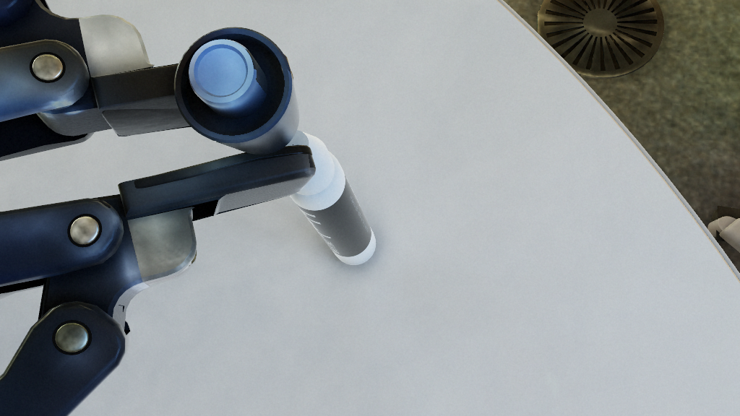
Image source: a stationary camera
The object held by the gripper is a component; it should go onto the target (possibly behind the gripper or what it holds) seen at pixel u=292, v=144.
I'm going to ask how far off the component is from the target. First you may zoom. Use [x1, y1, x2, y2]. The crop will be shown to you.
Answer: [100, 0, 380, 280]
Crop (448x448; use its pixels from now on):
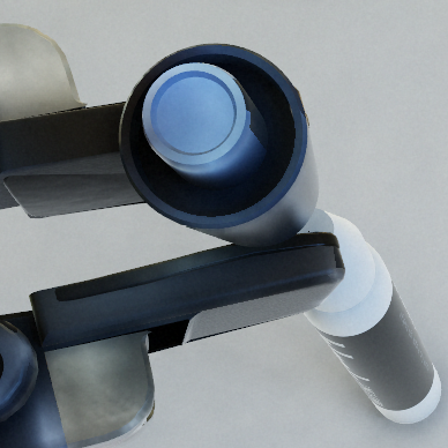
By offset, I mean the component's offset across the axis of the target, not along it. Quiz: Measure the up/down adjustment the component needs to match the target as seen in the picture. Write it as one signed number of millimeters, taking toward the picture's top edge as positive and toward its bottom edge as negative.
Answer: +5.2 mm
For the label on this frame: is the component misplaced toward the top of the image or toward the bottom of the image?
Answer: Bottom
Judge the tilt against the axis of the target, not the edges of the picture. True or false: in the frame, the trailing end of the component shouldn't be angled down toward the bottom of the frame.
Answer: True
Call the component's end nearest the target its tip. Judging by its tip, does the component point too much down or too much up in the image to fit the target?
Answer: up
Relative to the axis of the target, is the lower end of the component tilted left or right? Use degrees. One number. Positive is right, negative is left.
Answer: -6
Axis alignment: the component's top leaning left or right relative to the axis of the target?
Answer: Right
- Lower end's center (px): (258, 188)
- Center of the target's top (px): (308, 231)
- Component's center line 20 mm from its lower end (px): (220, 144)
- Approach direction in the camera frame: [0.11, 0.28, 0.95]
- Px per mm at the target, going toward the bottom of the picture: 6.0
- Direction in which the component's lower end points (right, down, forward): [0.01, 0.07, 1.00]
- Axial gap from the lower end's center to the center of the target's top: 26.4 mm
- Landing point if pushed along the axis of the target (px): (309, 263)
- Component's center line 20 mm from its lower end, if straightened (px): (203, 105)
